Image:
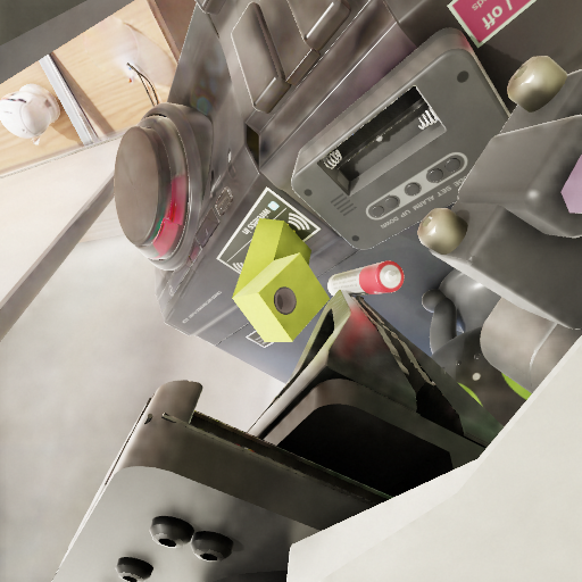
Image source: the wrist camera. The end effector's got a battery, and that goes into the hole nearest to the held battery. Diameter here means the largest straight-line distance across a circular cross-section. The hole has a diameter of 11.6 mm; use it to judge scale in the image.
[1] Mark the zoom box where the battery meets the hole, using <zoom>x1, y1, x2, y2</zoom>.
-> <zoom>230, 160, 450, 380</zoom>
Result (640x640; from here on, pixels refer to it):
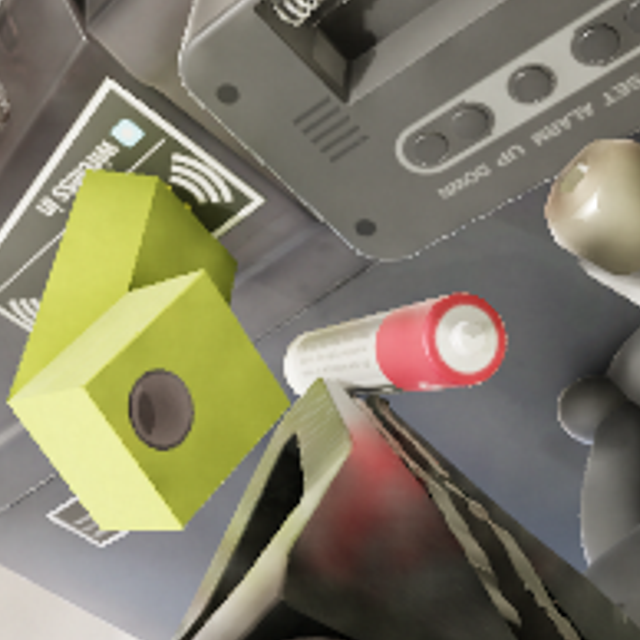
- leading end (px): x=316, y=366
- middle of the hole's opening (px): x=161, y=409
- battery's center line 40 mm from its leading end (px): x=452, y=341
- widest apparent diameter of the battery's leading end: 70 px
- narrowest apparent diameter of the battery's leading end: 64 px
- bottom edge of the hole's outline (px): x=167, y=445
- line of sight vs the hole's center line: 36°
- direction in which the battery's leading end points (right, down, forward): [-0.26, 0.06, 0.96]
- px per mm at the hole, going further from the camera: 5.0
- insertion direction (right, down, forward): [-0.60, 0.11, 0.80]
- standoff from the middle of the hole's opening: 27.5 mm
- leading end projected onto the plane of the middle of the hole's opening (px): x=201, y=386
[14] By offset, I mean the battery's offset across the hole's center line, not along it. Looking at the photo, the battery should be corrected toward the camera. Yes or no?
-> Yes
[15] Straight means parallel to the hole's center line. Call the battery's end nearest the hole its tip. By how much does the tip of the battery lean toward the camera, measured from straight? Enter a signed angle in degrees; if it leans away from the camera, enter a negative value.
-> -22°
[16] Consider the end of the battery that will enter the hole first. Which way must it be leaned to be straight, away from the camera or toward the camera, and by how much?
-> Toward the camera, 22°
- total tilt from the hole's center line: 22°
